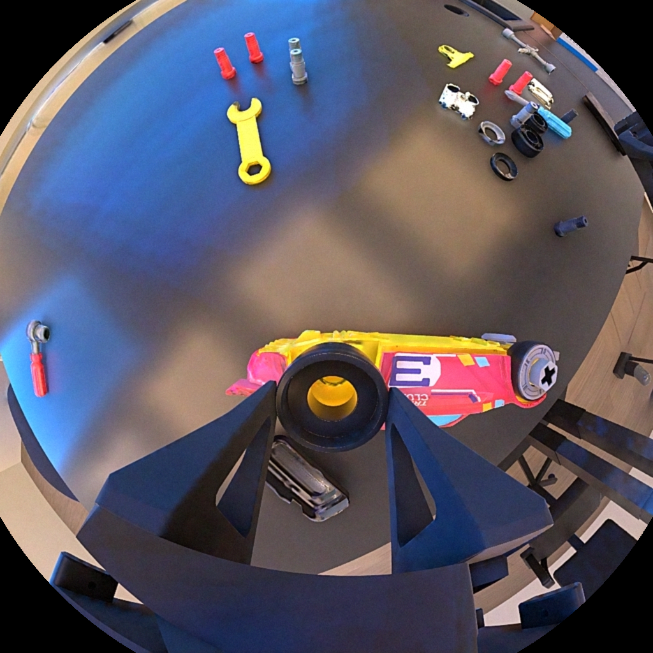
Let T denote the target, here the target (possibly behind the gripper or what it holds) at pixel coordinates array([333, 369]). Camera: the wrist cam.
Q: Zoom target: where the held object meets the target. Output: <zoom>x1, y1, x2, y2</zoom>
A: <zoom>240, 310, 390, 460</zoom>
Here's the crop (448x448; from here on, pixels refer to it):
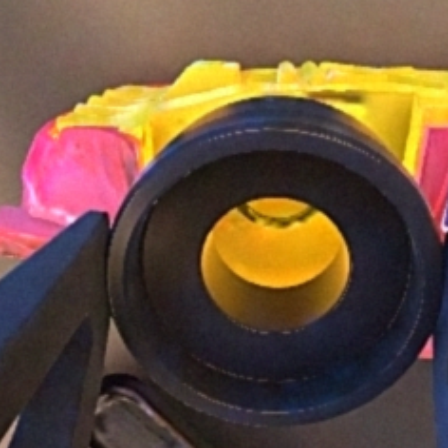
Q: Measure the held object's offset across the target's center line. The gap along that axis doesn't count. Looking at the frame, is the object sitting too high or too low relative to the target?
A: Too low
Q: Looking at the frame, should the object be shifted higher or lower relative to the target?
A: Higher
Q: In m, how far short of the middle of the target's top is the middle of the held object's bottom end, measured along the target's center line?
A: Can't tell exactly from nearly end-on: roughly 0.009 to 0.024 m. A side view would help.
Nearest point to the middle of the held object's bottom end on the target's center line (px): [280, 199]
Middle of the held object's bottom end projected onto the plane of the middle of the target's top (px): [276, 202]
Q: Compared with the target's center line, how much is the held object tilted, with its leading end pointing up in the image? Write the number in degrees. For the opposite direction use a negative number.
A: 6
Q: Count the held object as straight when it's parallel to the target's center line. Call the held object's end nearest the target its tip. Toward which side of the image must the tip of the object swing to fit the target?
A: Left
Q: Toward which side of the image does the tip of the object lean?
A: Right
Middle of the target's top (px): [279, 177]
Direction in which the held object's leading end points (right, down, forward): [0.05, -0.16, 0.99]
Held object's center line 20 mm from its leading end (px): [274, 282]
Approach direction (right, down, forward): [0.02, -0.05, 1.00]
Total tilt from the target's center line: 6 degrees
